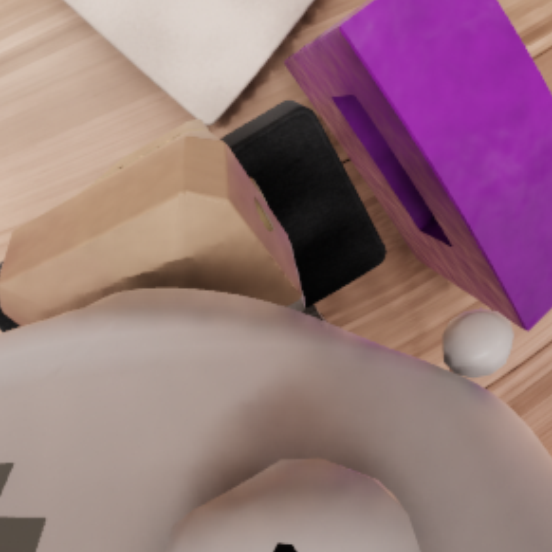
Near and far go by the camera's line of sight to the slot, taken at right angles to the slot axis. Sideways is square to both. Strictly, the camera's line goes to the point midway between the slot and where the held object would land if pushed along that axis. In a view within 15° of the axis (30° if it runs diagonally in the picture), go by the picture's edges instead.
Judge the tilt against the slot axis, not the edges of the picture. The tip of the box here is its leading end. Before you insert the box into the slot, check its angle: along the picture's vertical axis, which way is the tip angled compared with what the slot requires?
Down
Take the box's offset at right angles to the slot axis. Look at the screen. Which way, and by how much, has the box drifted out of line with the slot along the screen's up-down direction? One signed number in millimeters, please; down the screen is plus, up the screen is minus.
-9 mm
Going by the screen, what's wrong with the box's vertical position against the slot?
It's high
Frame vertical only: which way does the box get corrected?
Toward the bottom
